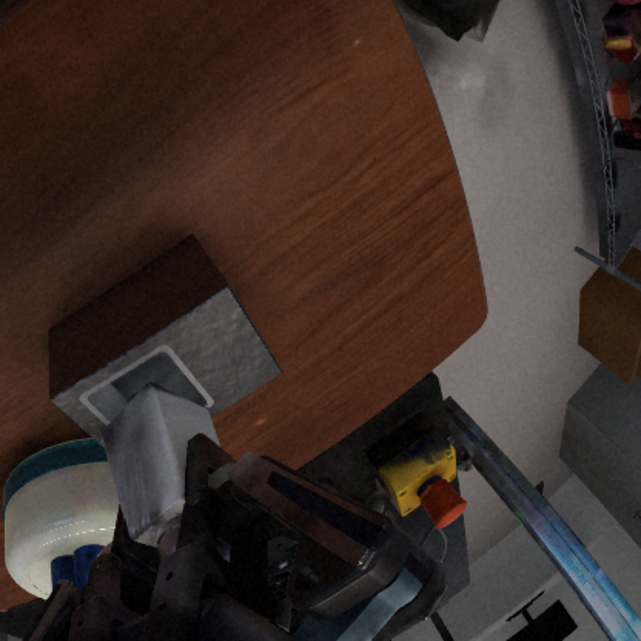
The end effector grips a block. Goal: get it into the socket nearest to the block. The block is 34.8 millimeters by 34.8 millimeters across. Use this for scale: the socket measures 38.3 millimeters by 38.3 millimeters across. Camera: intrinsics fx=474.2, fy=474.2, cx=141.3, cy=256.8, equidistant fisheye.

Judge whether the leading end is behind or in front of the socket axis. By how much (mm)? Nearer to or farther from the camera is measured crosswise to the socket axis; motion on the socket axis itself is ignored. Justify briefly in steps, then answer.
Leading end at (155, 421), socket at (149, 401)
Gap along the axis ≈ 0.8 mm
Pushed straight in, it lands at (154, 420)
Its miss has a component of 19.3 px away from the viewer
Scale that way ≈ 1.66 px/mm
Offset = 19.3 / 1.66 = 11.6 mm
Answer: Behind, 11.6 mm
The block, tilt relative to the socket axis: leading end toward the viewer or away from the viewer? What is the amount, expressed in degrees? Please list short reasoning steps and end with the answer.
If it were straight, the block would be seen about 46° from end-on
It's seen about 45° from end-on
Its back end leans 46 - 45 = 1° toward the viewer, so its leading end points away from the viewer
Answer: Away, 1°
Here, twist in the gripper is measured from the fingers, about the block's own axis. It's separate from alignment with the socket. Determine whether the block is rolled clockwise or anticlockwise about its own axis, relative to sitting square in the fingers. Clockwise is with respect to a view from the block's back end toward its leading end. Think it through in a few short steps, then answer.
Across its leading end, its midline runs from (130, 445) to (180, 395)
Square in the fingers, that would run from (127, 444) to (183, 396)
So it's rolled about 6° anticlockwise
Answer: Anticlockwise
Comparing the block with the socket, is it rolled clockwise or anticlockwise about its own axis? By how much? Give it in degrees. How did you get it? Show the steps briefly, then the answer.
Across its leading end, its midline runs from (130, 445) to (180, 395)
Matched to the socket, that would run from (122, 440) to (188, 401)
So it's rolled about 19° anticlockwise
Answer: Anticlockwise, 19°
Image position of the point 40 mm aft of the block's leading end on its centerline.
(176, 492)
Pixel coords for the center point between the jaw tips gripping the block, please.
(179, 477)
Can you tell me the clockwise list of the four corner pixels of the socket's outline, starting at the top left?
(84, 398), (164, 349), (209, 403), (136, 445)
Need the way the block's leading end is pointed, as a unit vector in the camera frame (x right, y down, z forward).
[-0.17, -0.40, 0.90]
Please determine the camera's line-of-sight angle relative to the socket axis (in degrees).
43°
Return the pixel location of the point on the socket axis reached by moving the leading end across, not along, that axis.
(149, 402)
